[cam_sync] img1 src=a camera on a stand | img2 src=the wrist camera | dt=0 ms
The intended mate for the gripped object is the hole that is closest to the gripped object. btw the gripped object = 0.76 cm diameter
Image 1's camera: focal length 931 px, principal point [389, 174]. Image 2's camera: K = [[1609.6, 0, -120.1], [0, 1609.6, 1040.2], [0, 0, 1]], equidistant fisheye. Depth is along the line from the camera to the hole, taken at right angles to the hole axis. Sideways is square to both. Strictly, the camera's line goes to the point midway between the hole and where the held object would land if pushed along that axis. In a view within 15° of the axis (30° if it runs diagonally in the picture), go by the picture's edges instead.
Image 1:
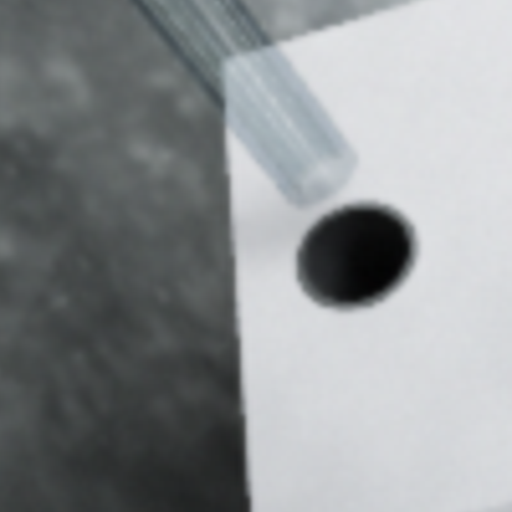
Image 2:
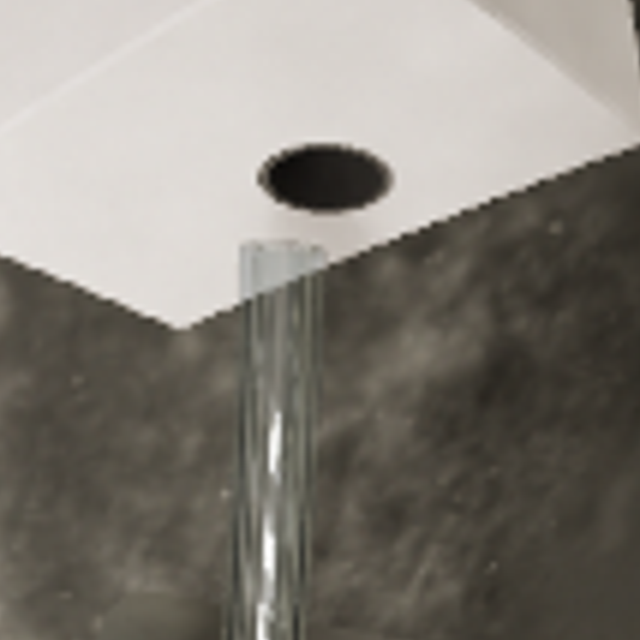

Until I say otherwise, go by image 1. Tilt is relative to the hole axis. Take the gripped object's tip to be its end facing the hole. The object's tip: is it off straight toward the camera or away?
Toward, by 21°.
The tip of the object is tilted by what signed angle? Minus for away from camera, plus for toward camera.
+21°
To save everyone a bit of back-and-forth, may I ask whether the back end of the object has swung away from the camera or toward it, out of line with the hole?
Away
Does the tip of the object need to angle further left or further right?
Further left
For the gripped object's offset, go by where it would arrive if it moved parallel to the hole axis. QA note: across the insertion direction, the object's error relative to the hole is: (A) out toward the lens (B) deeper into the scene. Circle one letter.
B
